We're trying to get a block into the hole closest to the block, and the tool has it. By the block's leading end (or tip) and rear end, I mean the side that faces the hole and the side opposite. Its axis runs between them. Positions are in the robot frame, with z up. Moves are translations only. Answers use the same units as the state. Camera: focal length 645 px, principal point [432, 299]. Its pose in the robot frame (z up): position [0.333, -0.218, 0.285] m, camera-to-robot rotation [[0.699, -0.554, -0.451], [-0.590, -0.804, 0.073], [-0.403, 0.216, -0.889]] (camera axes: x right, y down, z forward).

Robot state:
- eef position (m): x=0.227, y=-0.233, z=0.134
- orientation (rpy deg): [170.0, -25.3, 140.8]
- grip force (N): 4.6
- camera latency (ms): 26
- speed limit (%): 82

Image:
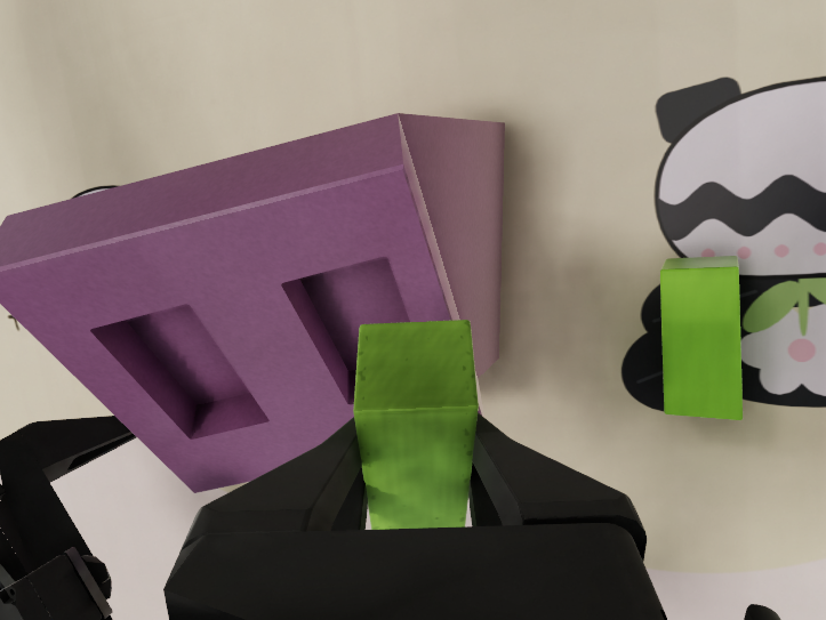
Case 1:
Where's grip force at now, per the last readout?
4.6 N
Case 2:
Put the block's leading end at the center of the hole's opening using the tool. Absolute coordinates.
x=0.206, y=-0.209, z=0.108
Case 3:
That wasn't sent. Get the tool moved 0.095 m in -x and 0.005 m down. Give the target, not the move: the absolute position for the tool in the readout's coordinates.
x=0.132, y=-0.233, z=0.129
